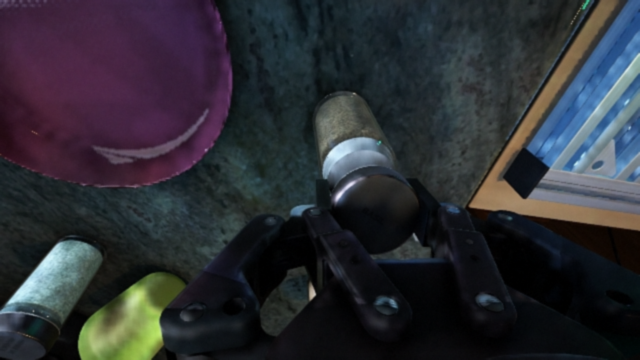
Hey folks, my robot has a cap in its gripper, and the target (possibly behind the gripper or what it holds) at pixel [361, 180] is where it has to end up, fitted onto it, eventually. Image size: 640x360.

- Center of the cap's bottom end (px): [370, 205]
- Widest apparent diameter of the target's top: 74 px
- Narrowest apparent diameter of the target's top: 59 px
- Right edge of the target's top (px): [398, 169]
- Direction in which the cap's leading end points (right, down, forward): [-0.07, -0.35, 0.93]

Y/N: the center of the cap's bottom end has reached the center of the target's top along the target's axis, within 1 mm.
No
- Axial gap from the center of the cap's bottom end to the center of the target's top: 11.3 mm
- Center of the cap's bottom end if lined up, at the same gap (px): [365, 193]
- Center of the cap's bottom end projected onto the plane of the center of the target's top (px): [366, 191]

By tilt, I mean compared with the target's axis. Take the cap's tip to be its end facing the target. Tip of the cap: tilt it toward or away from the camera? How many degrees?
Toward, 14°

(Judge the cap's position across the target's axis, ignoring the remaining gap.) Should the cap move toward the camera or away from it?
toward

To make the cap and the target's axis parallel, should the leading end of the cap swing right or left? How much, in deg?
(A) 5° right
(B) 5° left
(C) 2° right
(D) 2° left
A
